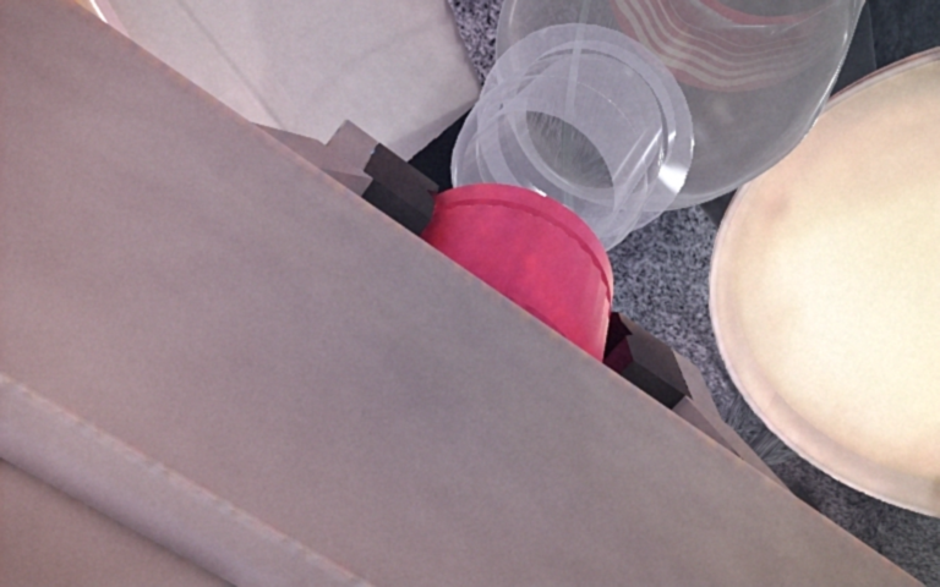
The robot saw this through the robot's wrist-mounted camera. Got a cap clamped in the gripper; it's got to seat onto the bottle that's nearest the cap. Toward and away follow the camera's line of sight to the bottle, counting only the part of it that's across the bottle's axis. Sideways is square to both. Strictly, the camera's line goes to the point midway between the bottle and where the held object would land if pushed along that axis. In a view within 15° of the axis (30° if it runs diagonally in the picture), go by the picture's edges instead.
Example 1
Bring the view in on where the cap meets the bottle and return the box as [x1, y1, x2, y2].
[290, 0, 810, 520]
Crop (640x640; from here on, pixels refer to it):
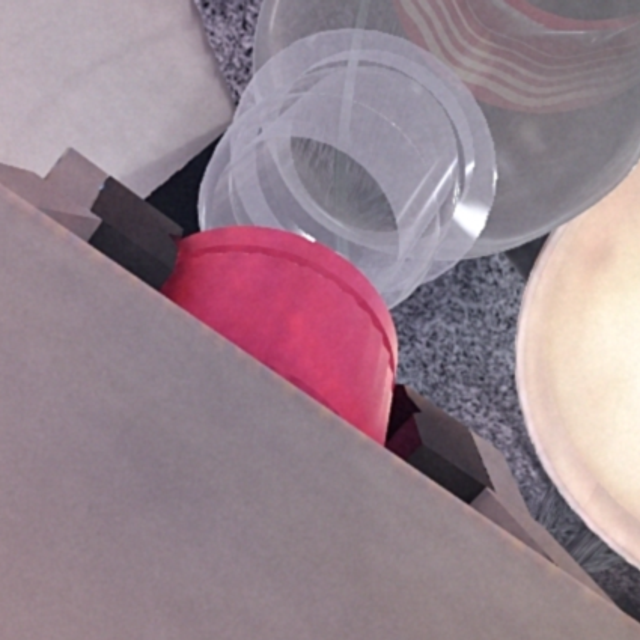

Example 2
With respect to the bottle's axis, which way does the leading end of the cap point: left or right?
Left

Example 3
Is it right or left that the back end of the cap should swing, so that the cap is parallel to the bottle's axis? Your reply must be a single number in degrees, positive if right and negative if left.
-13.0

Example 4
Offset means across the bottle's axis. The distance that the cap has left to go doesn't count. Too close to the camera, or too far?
Too far.

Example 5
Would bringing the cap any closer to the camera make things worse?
No

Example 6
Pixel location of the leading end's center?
x=258, y=346

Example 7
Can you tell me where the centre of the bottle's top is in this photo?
x=302, y=232

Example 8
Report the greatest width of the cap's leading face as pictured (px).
276

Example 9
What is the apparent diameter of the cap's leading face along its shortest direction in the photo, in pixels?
217

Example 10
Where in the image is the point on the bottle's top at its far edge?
x=244, y=304

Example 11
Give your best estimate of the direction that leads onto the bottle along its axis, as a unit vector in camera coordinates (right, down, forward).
[0.43, -0.52, 0.74]

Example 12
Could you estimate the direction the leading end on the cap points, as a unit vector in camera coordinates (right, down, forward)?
[0.20, -0.60, 0.77]

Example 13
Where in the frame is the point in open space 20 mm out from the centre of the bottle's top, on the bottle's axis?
x=222, y=324

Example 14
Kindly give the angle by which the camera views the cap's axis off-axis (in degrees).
38.0

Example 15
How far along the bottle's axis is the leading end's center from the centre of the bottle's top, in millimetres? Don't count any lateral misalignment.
4 mm

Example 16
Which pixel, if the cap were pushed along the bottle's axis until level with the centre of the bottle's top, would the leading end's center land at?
x=273, y=327
